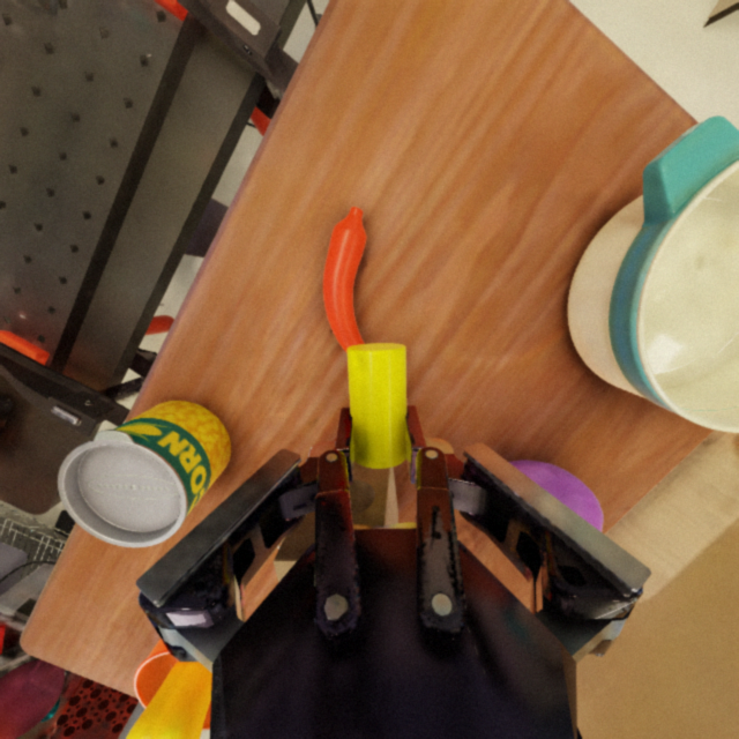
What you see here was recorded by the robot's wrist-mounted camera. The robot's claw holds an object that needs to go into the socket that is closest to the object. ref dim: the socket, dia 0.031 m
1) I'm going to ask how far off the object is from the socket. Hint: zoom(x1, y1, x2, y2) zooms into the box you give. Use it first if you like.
zoom(270, 290, 540, 560)
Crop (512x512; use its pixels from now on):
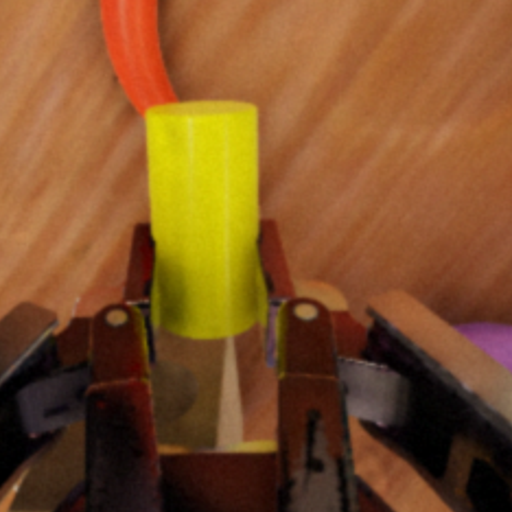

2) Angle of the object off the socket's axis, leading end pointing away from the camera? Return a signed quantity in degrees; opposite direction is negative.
-3

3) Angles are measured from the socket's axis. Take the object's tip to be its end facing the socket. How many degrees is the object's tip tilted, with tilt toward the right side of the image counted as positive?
-5°

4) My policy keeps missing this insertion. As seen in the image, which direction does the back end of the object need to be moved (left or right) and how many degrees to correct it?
Left, 5 degrees

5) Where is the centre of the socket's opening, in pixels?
(146, 392)

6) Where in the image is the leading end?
(208, 313)

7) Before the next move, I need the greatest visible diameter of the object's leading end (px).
103 px

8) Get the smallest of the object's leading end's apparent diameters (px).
49 px

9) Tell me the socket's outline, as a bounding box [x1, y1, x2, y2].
[93, 360, 198, 432]

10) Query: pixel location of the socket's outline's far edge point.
(144, 361)

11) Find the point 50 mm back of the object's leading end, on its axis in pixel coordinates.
(202, 142)

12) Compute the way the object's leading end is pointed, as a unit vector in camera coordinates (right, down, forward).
[0.04, 0.98, 0.20]

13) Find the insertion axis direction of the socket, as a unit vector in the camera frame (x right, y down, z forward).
[0.12, 0.96, 0.26]

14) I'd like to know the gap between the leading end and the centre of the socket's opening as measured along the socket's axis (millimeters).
21.9 mm

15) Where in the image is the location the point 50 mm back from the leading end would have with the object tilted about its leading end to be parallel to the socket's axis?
(186, 146)

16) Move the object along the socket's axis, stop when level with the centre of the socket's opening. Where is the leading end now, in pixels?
(216, 378)
